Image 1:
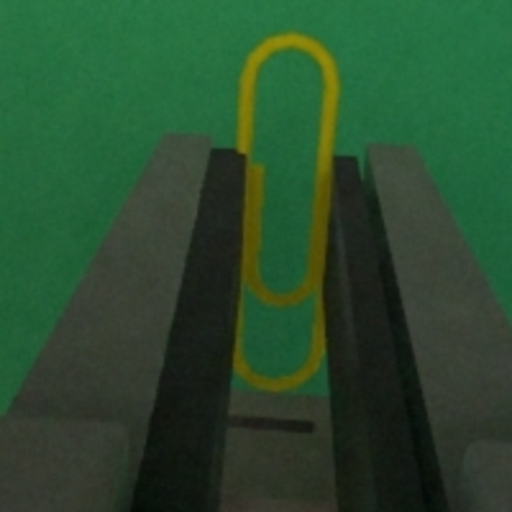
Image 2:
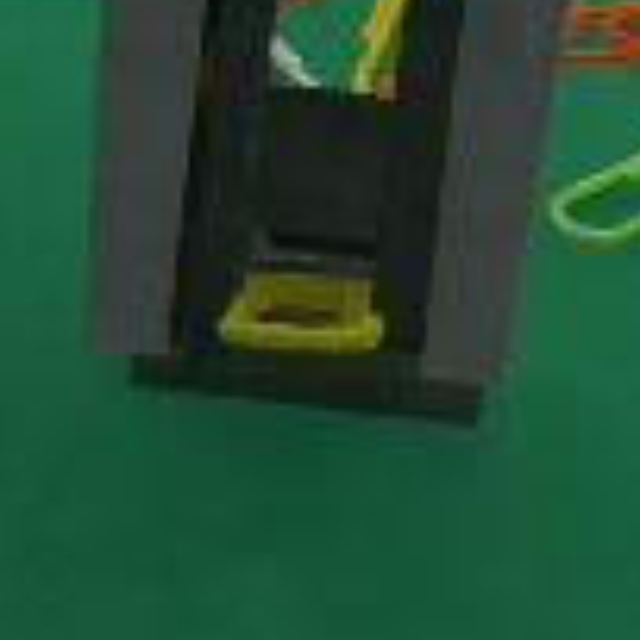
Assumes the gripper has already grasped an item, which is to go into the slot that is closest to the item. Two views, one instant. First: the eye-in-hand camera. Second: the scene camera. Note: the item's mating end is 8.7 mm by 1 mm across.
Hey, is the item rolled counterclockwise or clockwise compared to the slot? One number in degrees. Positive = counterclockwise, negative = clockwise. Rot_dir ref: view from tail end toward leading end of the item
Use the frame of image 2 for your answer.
3

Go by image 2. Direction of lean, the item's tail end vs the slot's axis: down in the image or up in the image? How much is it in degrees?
down, 1°

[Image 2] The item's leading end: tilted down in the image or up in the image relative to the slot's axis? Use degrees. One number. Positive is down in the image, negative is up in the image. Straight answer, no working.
-1

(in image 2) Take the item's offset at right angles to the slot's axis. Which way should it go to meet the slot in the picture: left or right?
Right

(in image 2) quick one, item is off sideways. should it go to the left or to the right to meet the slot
to the right

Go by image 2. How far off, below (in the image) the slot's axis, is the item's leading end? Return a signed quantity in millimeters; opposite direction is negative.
1.9

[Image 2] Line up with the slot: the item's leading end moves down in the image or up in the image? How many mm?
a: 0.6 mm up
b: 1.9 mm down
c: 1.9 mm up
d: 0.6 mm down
c
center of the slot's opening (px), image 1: (265,423)
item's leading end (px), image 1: (273,391)
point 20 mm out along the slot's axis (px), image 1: (279,220)
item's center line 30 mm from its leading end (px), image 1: (297,67)
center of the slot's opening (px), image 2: (334,251)
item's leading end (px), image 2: (319,285)
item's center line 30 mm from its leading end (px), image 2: (288,333)
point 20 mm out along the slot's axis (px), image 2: (318,269)
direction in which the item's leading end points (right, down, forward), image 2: [-0.14, -0.03, 0.99]
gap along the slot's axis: 2.1 mm
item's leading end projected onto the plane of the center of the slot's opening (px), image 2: (320,283)
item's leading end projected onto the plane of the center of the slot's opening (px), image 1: (271,410)

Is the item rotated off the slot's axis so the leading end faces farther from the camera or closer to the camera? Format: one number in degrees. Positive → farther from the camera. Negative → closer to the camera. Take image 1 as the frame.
-1
